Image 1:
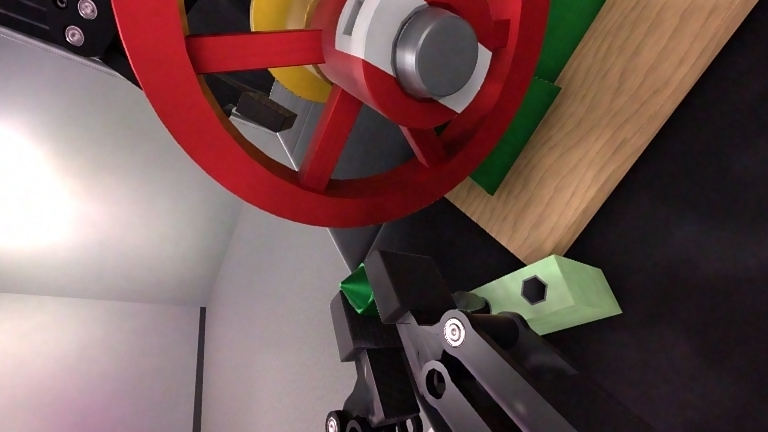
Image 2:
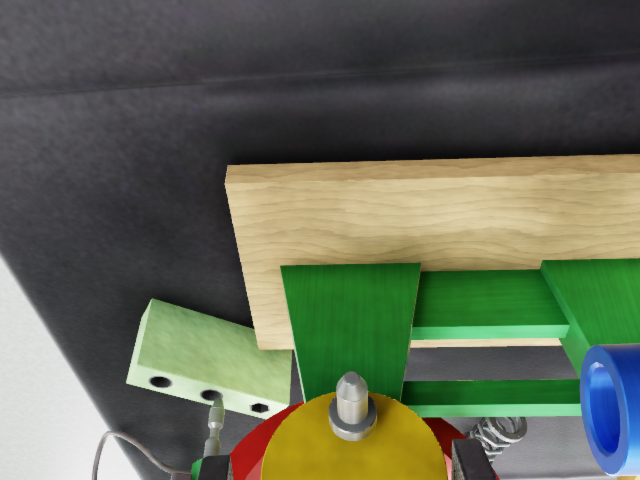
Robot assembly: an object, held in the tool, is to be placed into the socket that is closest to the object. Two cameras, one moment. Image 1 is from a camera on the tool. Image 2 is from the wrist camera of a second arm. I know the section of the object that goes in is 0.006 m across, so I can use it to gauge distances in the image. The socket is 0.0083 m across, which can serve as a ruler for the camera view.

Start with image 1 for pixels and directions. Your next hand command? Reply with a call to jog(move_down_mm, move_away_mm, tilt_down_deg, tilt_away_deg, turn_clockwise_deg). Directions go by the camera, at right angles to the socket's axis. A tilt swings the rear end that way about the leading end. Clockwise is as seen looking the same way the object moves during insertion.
jog(2.7, 2.1, 0, 0, 0)
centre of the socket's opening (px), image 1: (480, 310)
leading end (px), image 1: (482, 302)
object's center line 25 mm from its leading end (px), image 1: (430, 296)
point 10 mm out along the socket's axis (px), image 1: (461, 308)
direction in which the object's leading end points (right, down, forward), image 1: [0.80, 0.23, 0.55]
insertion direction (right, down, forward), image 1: [0.81, 0.23, 0.54]
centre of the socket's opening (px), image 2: (211, 395)
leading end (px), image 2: (218, 399)
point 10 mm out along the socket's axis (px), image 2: (208, 417)
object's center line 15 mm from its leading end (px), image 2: (214, 433)
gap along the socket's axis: 2 mm
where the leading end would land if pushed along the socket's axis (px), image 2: (219, 395)
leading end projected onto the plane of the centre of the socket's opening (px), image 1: (485, 303)
